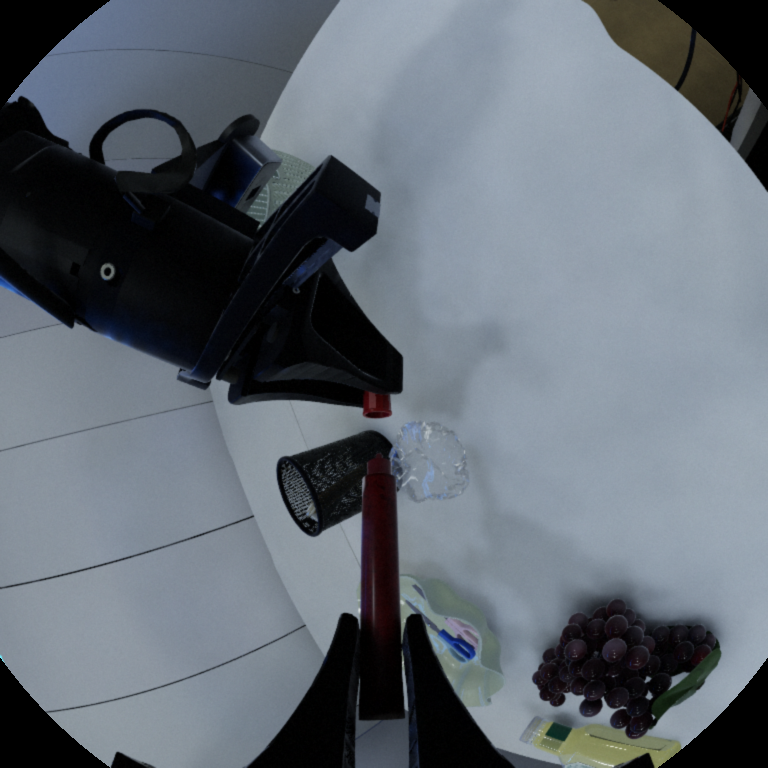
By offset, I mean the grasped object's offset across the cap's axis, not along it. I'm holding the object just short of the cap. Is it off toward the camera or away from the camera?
It's off toward the camera.
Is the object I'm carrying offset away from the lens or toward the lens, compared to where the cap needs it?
It's offset toward the lens.
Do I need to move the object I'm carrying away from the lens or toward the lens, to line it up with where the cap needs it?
I need to move it away from the lens.
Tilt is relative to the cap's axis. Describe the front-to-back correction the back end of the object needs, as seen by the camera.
Leaning away from the camera
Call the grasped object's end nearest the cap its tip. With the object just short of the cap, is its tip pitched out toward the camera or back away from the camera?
Back away from the camera
